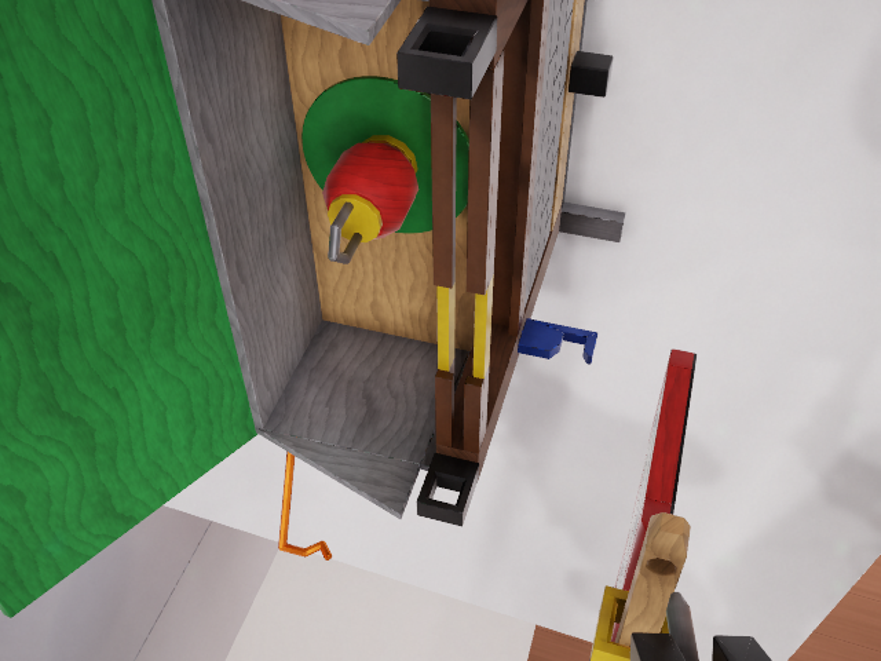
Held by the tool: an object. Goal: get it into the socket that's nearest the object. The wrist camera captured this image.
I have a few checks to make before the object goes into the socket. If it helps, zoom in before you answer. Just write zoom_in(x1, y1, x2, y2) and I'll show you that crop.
zoom_in(590, 511, 740, 661)
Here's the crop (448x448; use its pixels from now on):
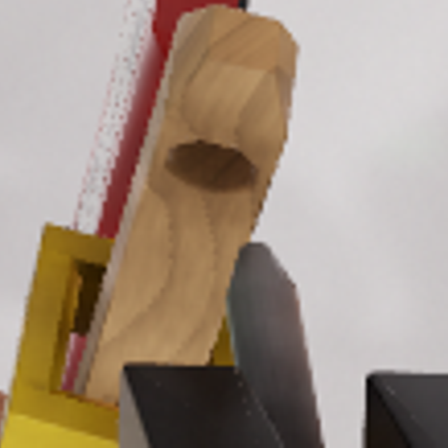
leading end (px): [253, 245]
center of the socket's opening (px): [212, 167]
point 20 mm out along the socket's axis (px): [176, 411]
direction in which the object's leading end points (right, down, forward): [0.04, -0.70, 0.71]
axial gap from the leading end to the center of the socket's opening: 3.3 mm
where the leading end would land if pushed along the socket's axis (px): [258, 207]
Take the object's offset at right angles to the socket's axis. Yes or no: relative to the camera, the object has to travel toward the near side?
Yes
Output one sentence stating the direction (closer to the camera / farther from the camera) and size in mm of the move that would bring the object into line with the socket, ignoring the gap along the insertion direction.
Move it 4.2 mm closer to the camera.
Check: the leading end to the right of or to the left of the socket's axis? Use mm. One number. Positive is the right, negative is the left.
3.7
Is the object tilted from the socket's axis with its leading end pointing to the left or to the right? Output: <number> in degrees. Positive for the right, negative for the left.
-15
